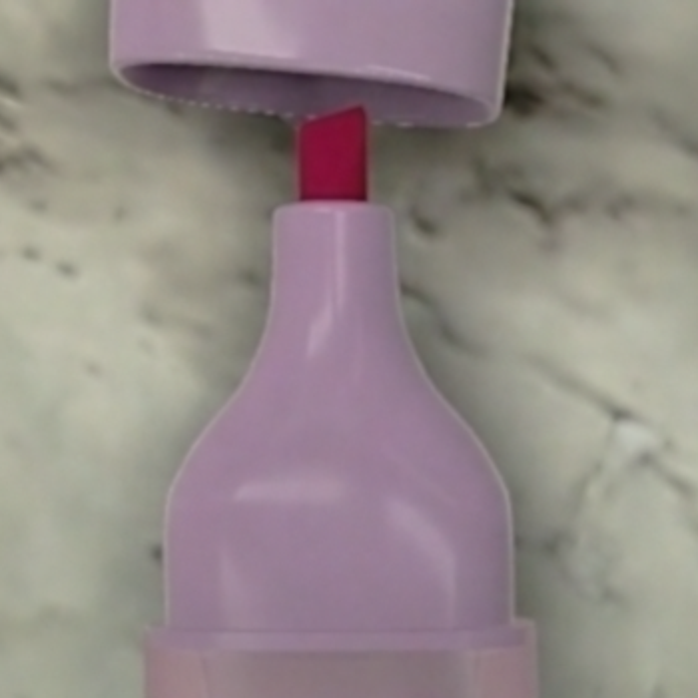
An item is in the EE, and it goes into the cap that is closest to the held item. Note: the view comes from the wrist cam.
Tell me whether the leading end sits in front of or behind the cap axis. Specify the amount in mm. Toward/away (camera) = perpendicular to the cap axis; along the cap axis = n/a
4 mm in front
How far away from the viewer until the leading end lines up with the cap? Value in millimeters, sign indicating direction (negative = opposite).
+4
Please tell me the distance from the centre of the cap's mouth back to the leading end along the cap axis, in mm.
1
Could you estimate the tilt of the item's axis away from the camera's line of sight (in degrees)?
81
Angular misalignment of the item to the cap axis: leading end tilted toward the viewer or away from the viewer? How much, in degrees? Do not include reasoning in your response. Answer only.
1° toward
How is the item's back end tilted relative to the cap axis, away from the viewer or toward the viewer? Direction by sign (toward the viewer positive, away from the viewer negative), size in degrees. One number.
-1
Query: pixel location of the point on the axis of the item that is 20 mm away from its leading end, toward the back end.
(338, 454)
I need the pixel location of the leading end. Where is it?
(332, 104)
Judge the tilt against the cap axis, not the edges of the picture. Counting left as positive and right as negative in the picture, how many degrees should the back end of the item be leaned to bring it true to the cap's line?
5°
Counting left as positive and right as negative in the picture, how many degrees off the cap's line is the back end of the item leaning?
-5°
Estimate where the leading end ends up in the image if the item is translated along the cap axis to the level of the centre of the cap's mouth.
(333, 84)
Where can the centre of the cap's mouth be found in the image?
(307, 94)
